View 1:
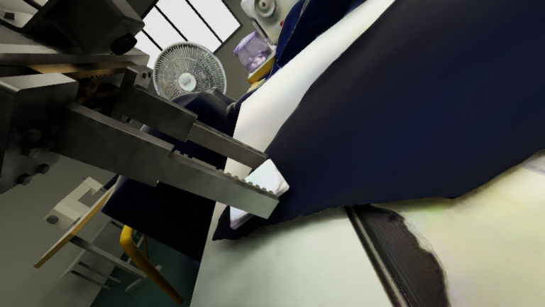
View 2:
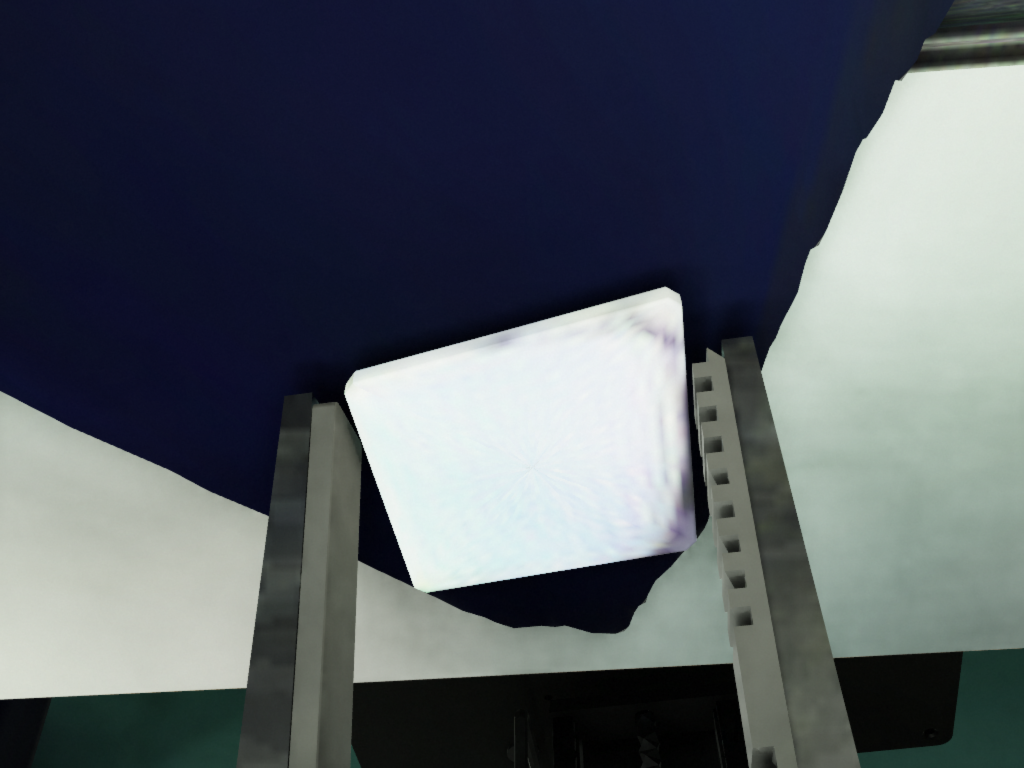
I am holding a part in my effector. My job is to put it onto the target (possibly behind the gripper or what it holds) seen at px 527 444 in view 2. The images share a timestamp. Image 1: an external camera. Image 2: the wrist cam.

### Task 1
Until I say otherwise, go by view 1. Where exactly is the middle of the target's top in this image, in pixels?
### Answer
[257, 194]
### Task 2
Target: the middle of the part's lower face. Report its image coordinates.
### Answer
[257, 191]
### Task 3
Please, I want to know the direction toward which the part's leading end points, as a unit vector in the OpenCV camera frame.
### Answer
[0.64, 0.66, 0.39]
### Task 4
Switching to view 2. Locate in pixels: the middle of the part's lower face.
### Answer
[533, 447]
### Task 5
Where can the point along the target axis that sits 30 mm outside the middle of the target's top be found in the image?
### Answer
[530, 618]
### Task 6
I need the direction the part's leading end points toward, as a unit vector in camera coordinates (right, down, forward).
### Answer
[-0.01, -0.61, 0.80]
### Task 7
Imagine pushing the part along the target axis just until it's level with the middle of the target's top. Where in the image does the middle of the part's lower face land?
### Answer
[533, 432]
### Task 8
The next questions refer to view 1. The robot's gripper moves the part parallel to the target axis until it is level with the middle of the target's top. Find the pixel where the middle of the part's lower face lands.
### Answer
[260, 194]
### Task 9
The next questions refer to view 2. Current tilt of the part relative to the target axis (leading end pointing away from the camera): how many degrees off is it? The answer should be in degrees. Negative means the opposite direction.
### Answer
0
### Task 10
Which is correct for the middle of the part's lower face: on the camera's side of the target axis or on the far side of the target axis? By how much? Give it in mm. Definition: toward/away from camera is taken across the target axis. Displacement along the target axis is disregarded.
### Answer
2.1 mm to the camera's side
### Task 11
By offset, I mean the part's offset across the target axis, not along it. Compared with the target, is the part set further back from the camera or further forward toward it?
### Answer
Further forward
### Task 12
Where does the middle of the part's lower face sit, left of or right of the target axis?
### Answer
right
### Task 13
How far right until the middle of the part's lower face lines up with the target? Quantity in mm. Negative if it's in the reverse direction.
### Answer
-0.9
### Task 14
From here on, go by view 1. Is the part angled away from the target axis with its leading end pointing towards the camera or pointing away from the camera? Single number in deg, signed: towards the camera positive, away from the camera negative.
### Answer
0
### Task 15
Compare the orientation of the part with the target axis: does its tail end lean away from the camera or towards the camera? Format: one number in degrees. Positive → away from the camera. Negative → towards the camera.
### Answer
0
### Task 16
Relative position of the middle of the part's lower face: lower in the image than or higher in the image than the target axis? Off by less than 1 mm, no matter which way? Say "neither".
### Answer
higher
